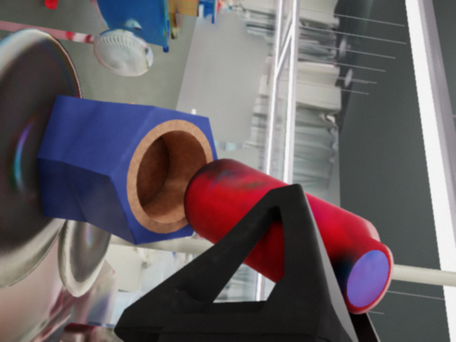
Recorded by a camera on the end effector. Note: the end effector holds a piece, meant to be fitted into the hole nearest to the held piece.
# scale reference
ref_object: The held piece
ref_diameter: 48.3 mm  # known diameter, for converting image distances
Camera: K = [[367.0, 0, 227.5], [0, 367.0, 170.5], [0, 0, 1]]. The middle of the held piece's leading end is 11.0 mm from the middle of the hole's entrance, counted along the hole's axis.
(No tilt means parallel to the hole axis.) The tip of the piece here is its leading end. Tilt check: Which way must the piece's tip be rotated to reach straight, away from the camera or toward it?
The tip must be rotated 20° toward the camera.

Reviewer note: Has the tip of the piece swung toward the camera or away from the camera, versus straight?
The tip has swung 20° away from the camera.

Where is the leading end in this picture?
[219, 197]

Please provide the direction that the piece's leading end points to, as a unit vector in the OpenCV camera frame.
[-0.49, -0.19, 0.85]

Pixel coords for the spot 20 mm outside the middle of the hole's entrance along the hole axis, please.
[201, 184]

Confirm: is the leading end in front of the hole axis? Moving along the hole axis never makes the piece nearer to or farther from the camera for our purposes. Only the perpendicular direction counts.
no

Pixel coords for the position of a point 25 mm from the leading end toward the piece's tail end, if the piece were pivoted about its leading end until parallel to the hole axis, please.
[253, 207]

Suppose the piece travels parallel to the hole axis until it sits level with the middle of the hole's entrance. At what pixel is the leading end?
[205, 194]

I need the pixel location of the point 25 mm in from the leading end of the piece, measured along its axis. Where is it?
[241, 209]
